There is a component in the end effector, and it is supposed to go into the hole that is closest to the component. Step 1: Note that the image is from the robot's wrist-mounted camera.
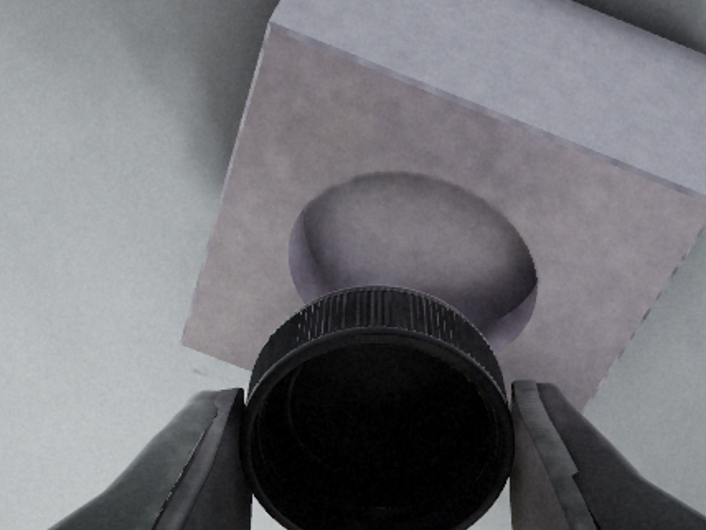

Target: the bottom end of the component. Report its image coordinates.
(376, 388)
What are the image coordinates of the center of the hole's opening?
(410, 276)
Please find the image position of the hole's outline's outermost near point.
(441, 179)
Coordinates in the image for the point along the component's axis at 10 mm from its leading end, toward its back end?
(376, 438)
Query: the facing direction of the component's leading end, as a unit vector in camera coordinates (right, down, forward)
[-0.01, -0.52, 0.85]
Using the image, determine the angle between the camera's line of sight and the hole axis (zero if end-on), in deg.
42 degrees
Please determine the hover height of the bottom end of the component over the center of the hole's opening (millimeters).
18.7 mm
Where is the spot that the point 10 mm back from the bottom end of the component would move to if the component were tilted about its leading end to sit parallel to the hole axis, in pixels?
(357, 451)
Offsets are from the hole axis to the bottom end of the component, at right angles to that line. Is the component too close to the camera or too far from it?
Too far
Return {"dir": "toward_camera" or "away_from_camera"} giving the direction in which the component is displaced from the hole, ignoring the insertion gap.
{"dir": "away_from_camera"}
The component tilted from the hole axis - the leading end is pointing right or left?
left
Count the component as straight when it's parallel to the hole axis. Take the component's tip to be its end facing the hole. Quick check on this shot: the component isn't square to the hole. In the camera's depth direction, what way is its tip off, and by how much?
Away from the camera, 15°
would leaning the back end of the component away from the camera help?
yes
